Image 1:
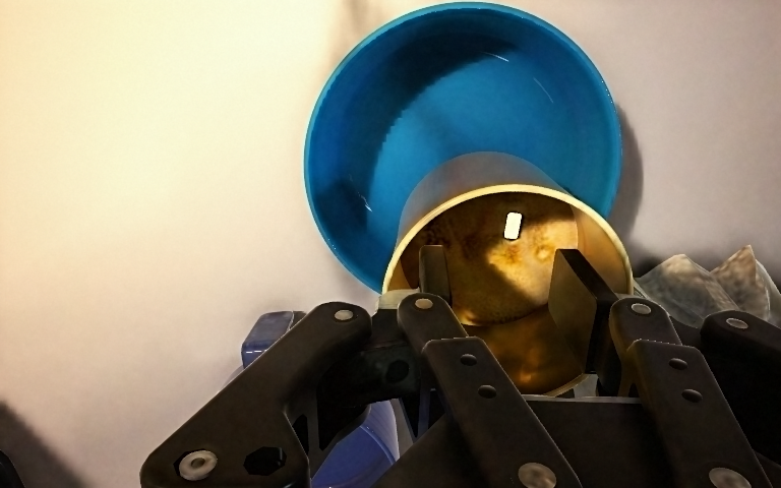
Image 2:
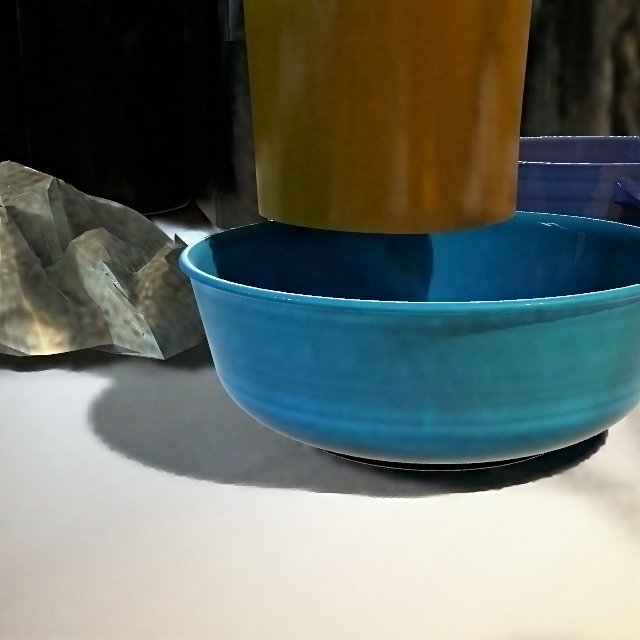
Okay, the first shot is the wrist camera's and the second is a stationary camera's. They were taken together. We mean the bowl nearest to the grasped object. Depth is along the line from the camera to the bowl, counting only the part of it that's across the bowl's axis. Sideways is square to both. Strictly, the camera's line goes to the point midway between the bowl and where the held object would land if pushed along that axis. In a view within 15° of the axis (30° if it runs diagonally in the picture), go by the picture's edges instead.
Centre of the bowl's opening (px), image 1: [460, 174]
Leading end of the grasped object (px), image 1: [482, 236]
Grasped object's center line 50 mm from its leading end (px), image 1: [502, 299]
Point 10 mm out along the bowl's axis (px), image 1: [462, 181]
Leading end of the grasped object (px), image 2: [386, 215]
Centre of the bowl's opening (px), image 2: [432, 246]
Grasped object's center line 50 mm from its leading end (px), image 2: [386, 10]
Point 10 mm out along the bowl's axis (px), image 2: [432, 203]
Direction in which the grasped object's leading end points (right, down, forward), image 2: [0.01, 0.98, 0.22]
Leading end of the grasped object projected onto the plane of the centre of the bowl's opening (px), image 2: [386, 230]
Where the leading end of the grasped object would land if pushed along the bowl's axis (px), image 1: [481, 232]

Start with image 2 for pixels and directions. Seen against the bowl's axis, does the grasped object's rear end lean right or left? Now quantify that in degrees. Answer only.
Right, 0.2°

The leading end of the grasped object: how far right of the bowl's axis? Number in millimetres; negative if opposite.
-11.1

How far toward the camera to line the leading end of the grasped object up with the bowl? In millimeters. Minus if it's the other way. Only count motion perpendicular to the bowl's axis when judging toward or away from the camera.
+21.9

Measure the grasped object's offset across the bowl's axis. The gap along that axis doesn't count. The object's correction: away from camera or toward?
Toward the camera.

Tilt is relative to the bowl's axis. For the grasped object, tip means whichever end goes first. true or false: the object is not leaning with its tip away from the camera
true

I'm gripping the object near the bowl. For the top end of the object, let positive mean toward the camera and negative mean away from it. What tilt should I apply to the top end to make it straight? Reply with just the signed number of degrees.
1.5

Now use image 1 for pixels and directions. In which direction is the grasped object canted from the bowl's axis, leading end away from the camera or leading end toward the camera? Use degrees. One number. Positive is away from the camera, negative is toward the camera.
-1.3
